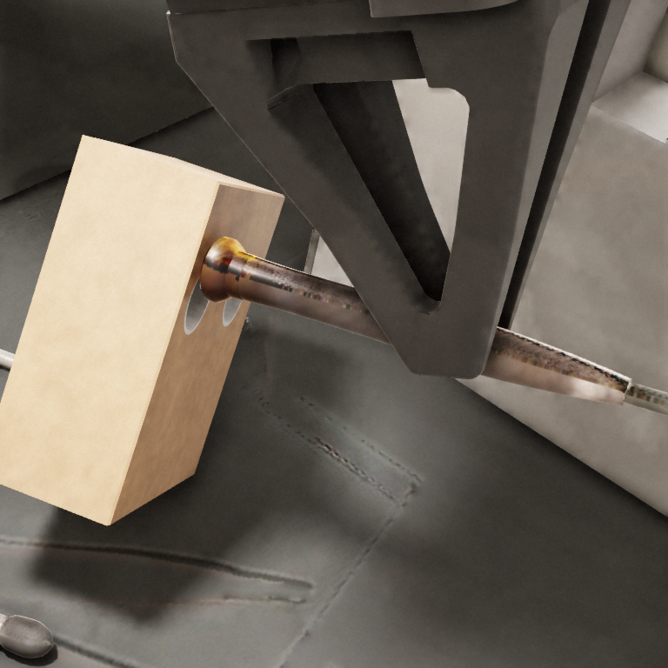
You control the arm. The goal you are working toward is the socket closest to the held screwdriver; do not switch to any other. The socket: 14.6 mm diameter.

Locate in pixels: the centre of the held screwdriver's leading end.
(212, 266)
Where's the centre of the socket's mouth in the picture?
(200, 298)
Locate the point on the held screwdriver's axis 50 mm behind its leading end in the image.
(434, 334)
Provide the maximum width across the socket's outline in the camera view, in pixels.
69 px
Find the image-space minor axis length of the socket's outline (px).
18 px
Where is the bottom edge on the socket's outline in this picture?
(188, 331)
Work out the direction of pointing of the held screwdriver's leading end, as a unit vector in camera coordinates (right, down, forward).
[-0.89, -0.28, 0.36]
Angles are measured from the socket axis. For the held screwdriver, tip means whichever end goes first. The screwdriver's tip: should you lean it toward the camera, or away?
toward
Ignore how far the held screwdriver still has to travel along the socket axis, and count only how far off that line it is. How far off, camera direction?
5 mm too close to the camera.
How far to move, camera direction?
5 mm away from the camera.
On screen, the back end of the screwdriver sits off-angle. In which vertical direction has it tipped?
Up
